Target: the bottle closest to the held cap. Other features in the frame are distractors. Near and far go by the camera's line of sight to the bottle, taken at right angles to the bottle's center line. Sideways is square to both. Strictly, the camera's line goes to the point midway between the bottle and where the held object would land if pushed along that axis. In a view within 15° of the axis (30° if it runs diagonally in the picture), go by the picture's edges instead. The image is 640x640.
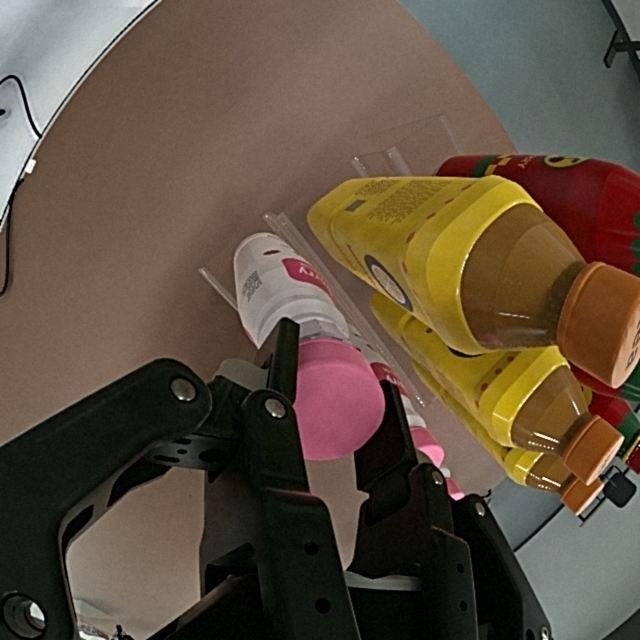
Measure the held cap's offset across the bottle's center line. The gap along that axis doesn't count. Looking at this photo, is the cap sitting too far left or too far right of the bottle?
It's sitting too far left.
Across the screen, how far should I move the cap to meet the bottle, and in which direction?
2.9 mm to the right
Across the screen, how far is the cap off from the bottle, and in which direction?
2.9 mm to the left
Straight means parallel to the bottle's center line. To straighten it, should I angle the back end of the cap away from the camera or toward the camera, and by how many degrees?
Away from the camera, 8.5 degrees
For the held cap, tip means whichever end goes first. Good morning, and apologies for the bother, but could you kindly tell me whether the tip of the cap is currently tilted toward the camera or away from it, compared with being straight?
Away
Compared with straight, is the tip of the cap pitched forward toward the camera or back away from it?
The tip is pitched back away from the camera.
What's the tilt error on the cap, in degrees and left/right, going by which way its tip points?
6.5° right
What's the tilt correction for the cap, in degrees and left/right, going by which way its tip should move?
6.5° left
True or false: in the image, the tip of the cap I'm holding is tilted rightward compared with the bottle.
True
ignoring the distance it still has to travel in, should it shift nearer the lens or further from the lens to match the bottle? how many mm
further from the lens, 1.4 mm
